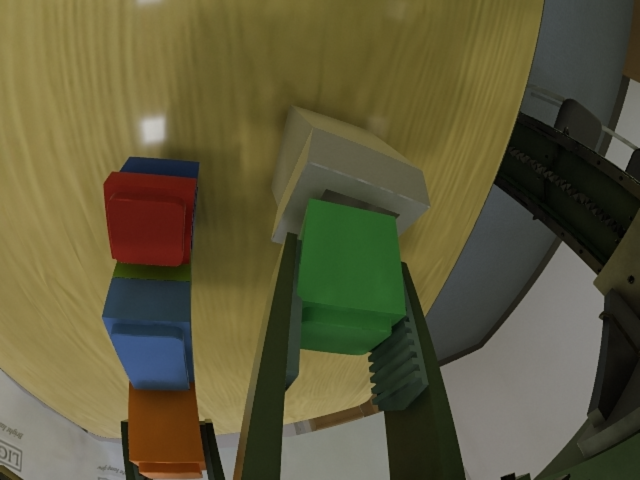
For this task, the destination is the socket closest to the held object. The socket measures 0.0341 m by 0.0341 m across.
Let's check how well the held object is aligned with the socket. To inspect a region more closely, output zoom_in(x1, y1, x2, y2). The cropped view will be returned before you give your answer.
zoom_in(140, 130, 440, 430)
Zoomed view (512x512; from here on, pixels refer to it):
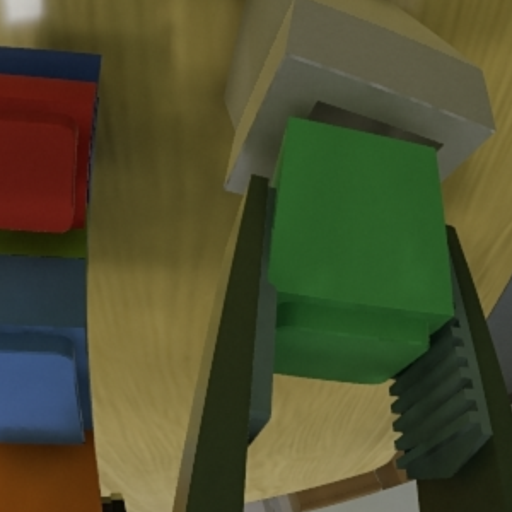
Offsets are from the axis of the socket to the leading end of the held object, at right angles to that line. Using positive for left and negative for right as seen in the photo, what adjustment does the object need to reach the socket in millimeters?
-2.1 mm
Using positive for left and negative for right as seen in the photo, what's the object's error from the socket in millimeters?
+2.1 mm
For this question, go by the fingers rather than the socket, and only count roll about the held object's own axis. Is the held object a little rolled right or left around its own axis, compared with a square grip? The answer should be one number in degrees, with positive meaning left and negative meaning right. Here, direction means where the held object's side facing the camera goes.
6
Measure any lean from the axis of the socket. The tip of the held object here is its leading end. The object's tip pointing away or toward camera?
away
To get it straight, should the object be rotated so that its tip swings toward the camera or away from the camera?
Toward the camera
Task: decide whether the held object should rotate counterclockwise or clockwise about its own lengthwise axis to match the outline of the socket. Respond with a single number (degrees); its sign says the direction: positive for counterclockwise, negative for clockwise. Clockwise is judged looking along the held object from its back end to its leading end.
-9
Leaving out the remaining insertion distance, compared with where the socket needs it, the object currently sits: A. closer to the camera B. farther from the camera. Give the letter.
A
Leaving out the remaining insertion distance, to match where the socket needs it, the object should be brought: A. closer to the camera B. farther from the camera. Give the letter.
B
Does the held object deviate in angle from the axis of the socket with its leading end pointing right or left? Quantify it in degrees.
1° left
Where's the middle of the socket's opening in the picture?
(353, 162)
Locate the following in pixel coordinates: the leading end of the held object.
(344, 178)
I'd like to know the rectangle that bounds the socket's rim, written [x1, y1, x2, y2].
[271, 100, 444, 208]
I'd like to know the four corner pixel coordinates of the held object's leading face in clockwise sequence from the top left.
(288, 115), (436, 147), (386, 227), (265, 205)
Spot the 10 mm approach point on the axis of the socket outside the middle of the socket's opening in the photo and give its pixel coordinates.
(352, 194)
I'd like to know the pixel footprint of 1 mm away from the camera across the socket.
2.3
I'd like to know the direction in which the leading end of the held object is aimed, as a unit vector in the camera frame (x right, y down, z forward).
[0.07, -0.78, 0.62]
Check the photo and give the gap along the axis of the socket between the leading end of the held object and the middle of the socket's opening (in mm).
12.2
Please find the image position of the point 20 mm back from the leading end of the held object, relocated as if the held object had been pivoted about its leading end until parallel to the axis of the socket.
(340, 257)
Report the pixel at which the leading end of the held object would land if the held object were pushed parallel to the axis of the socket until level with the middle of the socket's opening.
(346, 138)
